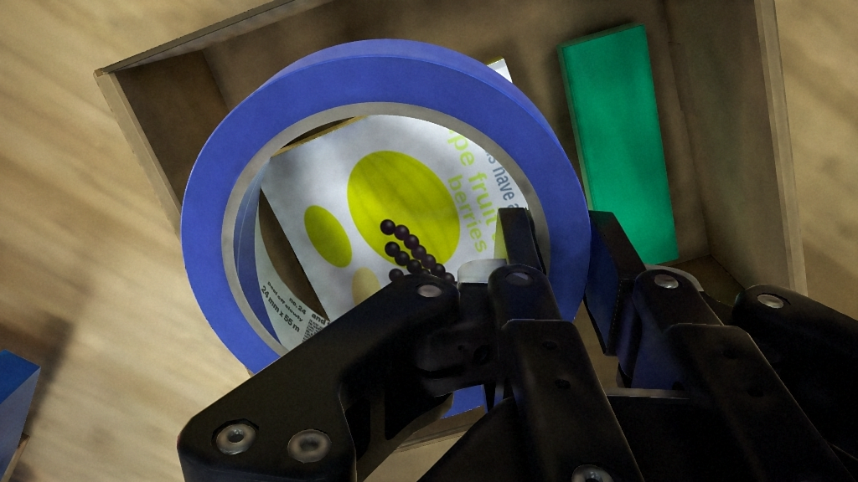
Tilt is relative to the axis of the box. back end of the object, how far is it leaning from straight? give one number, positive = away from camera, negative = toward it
+4°
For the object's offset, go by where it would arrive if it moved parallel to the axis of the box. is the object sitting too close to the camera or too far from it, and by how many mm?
too close to the camera, 2.7 mm
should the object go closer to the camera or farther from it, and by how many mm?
farther from the camera, 2.7 mm
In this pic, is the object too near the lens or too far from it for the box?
Too near
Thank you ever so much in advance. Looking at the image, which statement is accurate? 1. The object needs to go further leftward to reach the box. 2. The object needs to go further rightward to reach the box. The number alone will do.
2
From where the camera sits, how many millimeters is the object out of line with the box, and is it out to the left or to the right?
26.6 mm, to the left
